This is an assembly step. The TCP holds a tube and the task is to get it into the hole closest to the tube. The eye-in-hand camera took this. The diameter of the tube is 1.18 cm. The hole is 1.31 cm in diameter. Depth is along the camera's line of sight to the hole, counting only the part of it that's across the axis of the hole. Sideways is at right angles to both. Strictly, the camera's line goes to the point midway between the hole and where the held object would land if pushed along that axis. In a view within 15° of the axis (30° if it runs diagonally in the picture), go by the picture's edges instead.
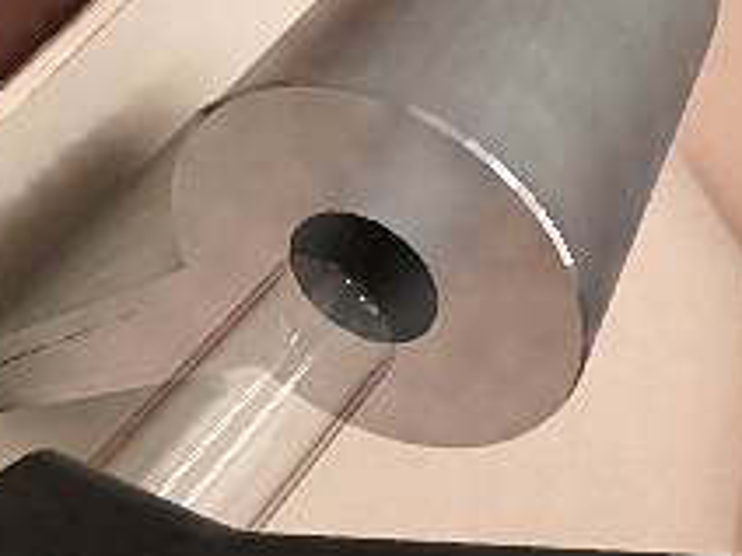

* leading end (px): (333, 316)
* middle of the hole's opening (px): (361, 279)
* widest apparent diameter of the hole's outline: 167 px
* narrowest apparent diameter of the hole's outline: 109 px
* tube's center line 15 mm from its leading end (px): (212, 454)
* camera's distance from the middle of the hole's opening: 9.4 cm
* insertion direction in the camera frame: [0.44, -0.46, 0.77]
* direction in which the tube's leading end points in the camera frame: [0.56, -0.45, 0.70]
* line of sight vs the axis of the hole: 49.6°
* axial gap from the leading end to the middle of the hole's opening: 2.8 mm
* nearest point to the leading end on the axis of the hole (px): (346, 302)
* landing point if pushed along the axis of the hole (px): (348, 292)
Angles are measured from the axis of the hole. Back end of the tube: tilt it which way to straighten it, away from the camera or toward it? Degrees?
Toward the camera, 4.5°
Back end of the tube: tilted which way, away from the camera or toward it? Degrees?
Away from the camera, 4.5°
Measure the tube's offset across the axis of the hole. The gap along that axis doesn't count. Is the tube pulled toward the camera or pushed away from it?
pushed
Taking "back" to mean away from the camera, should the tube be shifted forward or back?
forward
